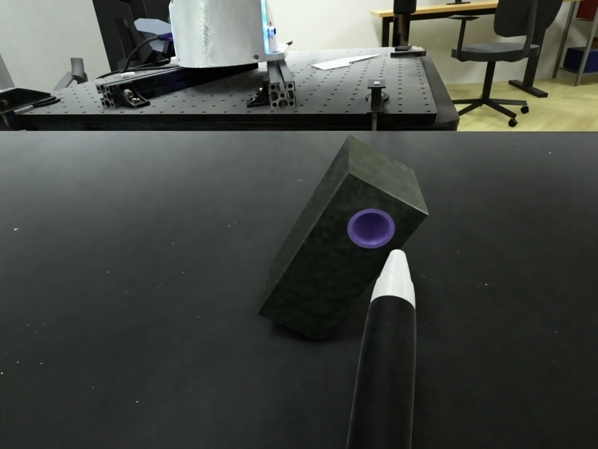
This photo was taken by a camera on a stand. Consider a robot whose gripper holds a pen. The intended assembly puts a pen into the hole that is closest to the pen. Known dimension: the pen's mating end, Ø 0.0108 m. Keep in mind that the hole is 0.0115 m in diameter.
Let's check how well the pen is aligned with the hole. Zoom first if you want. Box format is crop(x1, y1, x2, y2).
crop(310, 170, 510, 370)
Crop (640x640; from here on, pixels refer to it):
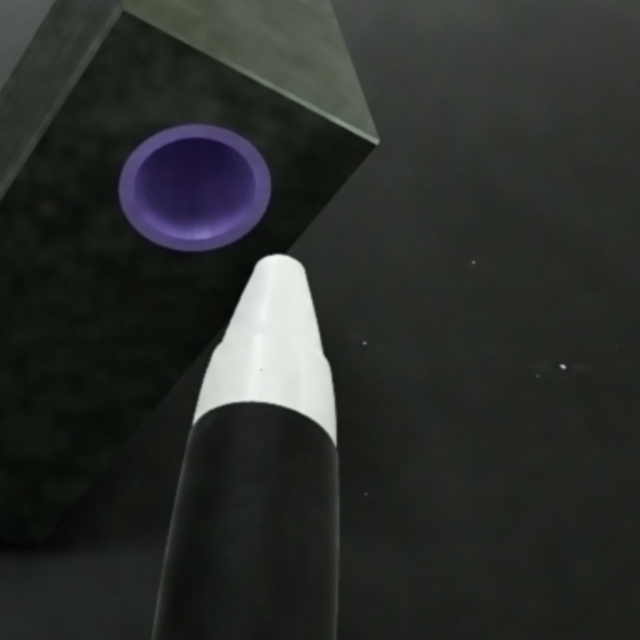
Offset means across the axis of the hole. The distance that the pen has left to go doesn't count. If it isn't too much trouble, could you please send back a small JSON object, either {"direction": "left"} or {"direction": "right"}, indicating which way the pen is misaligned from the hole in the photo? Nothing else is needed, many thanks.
{"direction": "right"}
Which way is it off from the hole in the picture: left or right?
Right
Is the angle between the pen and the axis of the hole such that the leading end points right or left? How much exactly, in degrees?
10° right
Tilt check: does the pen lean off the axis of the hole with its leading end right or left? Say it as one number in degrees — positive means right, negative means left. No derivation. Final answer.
10
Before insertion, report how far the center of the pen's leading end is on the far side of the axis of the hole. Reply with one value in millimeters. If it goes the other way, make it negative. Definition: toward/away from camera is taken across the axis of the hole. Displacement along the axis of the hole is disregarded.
-0.1
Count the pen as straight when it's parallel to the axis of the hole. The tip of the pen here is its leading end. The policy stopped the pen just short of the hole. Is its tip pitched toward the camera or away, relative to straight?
Its tip is pitched toward the camera.
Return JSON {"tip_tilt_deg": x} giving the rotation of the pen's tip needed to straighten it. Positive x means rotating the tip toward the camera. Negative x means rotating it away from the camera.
{"tip_tilt_deg": -7}
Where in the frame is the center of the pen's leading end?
(280, 269)
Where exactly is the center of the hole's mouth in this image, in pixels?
(194, 189)
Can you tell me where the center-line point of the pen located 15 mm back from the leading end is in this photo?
(266, 409)
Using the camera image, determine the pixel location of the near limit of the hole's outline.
(186, 138)
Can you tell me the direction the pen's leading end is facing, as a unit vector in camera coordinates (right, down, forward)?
[0.26, -0.64, 0.72]
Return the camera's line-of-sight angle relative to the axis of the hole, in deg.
32
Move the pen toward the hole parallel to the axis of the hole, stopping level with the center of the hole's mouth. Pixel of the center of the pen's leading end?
(263, 180)
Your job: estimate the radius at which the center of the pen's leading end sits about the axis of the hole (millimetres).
6.6
